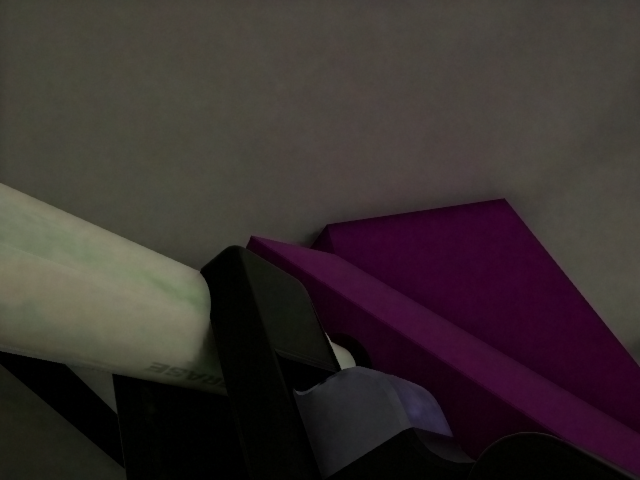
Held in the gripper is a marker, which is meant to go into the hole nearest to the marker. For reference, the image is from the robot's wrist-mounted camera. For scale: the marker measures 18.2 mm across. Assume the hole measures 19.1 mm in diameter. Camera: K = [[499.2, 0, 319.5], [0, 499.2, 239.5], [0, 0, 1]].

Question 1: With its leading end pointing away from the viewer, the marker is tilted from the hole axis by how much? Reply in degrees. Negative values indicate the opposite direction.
4
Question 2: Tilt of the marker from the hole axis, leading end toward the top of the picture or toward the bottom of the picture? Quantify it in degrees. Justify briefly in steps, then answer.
Leading end at [333, 374]
50 mm back along its center line: [168, 321]
If it were straight, that would be at [150, 398]
The difference has a component of 73.8 px toward the top of the picture
At about 6.7 px/mm, that's 73.8 / 6.7 = 11.0 mm
Its back end leans asin(11.0 / 50) = 13° that way, so its leading end points toward the bottom of the picture
So: 13° down
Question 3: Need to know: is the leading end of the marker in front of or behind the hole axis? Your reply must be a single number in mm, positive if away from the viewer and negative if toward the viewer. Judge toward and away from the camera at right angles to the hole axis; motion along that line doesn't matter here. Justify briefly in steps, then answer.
Leading end at [333, 374], hole at [337, 374]
Gap along the axis ≈ 2.3 mm
Pushed straight in, it lands at [338, 374]
Its miss has a component of 1.2 px toward the viewer
Scale that way ≈ 3.57 px/mm
Offset = 1.2 / 3.57 = 0.3 mm
So: -0.3
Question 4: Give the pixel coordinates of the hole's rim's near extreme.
[372, 369]
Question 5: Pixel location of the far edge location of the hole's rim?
[305, 378]
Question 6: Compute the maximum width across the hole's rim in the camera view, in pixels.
84
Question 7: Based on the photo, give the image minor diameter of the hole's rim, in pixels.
68
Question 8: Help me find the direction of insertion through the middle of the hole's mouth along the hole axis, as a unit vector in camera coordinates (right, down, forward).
[0.57, 0.15, 0.81]
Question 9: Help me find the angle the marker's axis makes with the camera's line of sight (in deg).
32
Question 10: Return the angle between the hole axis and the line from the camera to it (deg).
33
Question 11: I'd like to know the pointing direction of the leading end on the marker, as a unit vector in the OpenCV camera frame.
[0.53, 0.37, 0.76]
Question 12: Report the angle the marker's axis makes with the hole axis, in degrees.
13
